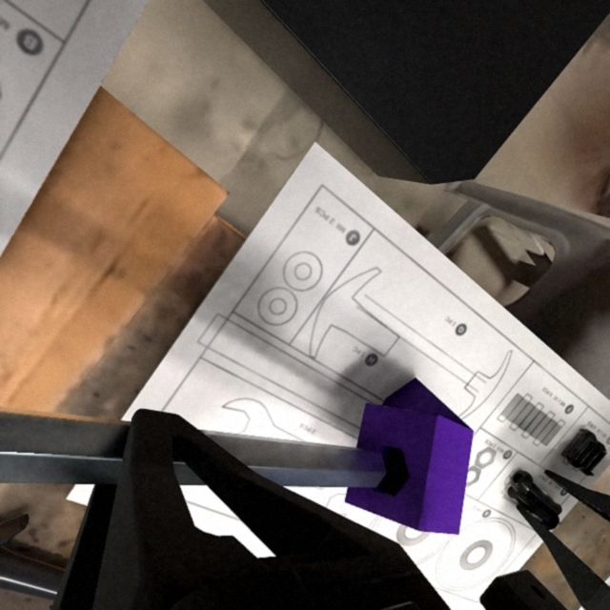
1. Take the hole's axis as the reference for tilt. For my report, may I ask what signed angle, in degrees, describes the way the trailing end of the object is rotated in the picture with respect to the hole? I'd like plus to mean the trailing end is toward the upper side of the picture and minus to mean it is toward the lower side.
-5.2°
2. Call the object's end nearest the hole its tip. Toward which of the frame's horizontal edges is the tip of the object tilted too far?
Toward the top edge
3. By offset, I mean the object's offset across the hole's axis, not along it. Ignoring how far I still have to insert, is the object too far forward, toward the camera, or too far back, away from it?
It's too far back.
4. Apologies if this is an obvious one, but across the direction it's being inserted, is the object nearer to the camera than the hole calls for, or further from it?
further
